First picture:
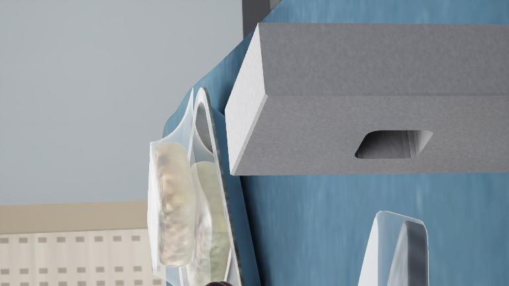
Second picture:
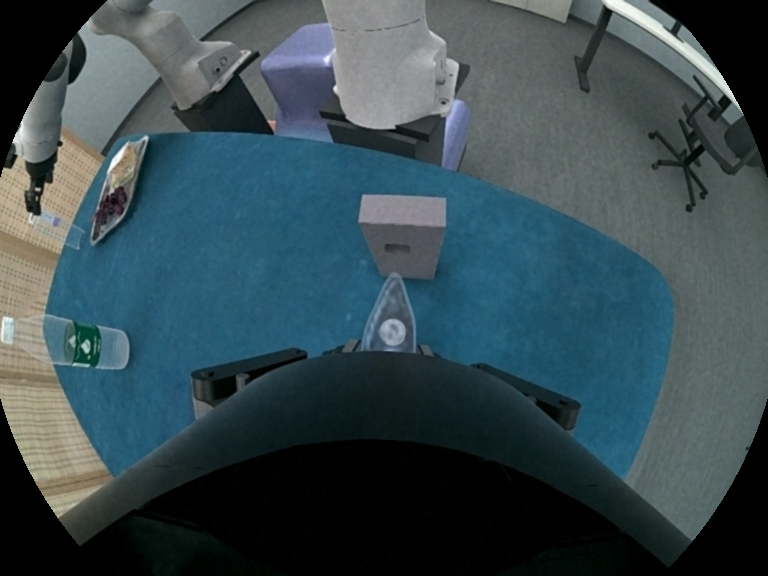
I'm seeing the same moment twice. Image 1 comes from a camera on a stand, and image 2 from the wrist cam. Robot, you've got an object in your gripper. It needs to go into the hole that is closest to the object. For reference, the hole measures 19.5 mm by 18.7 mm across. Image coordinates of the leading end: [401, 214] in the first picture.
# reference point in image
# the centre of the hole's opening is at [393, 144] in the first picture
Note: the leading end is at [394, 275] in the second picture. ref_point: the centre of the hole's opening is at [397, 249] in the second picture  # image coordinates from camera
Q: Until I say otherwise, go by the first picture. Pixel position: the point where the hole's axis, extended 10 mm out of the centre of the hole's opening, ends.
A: [397, 178]
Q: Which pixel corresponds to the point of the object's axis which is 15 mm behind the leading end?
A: [394, 265]
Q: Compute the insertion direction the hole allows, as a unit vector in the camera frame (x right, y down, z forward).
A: [-0.08, -0.92, 0.39]
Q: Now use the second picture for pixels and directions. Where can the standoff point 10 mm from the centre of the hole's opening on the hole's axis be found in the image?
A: [395, 261]
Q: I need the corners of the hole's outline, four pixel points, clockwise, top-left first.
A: [382, 243], [409, 245], [410, 254], [385, 252]
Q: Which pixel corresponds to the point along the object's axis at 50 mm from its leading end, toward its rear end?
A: [388, 342]
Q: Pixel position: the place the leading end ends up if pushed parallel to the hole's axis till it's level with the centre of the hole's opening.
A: [397, 248]
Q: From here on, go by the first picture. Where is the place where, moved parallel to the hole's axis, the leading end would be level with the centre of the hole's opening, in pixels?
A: [392, 144]
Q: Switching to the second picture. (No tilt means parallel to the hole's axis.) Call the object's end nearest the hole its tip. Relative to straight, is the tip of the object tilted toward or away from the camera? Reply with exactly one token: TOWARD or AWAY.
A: AWAY
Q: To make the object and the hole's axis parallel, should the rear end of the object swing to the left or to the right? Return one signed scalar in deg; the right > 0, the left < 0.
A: -1
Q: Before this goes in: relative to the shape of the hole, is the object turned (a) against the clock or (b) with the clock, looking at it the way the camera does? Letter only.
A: b
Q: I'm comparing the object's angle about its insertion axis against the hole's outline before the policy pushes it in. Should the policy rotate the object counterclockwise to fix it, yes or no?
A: Yes.
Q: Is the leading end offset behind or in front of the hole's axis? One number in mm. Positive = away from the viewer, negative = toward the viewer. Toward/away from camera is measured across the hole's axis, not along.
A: -0.3
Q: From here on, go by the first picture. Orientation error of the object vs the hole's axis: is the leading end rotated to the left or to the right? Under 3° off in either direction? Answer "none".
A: Right
